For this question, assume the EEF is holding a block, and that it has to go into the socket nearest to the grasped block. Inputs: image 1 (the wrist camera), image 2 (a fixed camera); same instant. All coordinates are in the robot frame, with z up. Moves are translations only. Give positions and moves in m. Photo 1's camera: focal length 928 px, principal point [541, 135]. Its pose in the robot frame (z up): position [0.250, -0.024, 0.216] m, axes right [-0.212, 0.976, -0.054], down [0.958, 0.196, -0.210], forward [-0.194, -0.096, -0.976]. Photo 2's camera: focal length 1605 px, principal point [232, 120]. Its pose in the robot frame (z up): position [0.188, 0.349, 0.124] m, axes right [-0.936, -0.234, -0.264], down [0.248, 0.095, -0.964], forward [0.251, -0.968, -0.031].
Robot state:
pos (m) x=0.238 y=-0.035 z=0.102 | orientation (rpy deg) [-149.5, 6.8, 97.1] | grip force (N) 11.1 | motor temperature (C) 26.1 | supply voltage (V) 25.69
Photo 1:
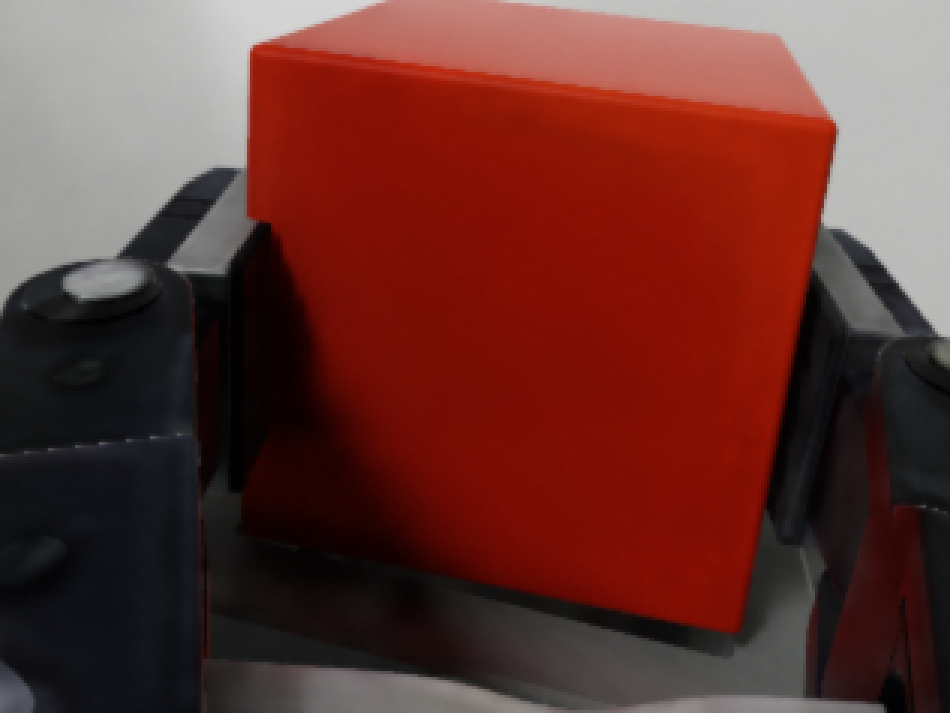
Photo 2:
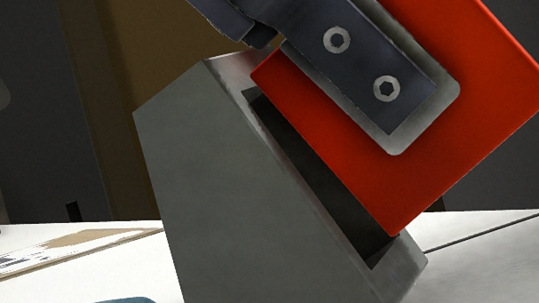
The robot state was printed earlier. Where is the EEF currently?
x=0.238 y=-0.035 z=0.102
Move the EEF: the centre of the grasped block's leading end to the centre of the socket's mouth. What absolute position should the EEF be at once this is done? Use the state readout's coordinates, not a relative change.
x=0.241 y=-0.036 z=0.098
